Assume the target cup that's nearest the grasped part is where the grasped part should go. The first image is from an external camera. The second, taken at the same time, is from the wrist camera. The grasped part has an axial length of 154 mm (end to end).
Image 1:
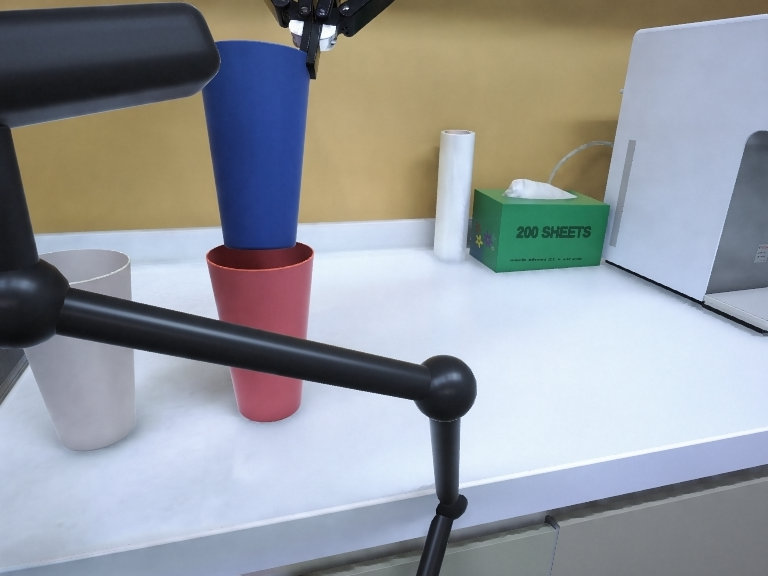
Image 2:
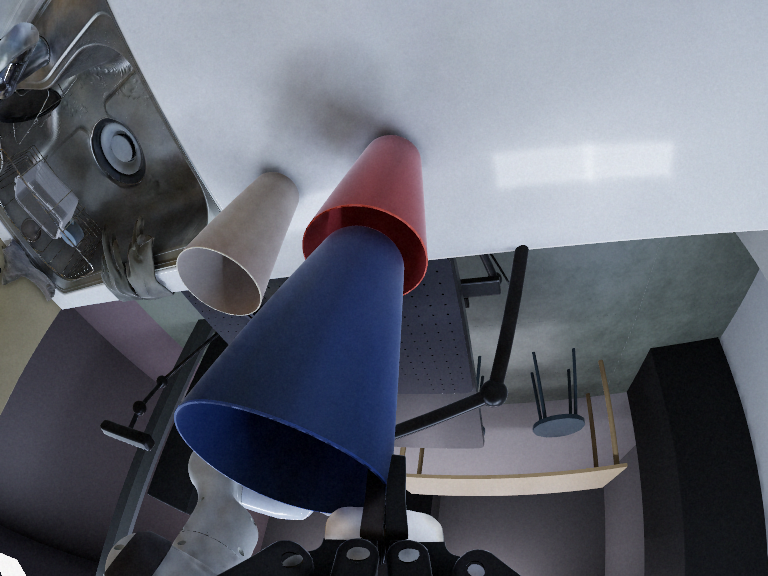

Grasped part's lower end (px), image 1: x=260, y=246
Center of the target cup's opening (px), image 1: x=261, y=253
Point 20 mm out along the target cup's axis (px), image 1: x=259, y=231
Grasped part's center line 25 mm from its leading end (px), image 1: x=259, y=217
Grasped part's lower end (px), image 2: x=361, y=263
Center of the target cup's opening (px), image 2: x=363, y=258
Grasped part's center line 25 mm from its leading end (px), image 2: x=352, y=283
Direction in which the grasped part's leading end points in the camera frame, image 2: [0.17, -0.58, 0.80]
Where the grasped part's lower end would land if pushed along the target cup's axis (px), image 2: x=363, y=257
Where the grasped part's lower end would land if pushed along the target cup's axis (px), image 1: x=261, y=253
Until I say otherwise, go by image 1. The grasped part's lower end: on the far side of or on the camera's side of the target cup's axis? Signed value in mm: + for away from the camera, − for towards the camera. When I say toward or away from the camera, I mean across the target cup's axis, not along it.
0.5
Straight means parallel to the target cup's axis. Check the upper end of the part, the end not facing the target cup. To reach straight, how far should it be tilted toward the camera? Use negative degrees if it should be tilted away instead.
11.4°
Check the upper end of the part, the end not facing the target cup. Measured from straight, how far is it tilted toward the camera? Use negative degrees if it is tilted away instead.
-11.4°
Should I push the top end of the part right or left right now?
Left
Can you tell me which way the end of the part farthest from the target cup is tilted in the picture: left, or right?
Right
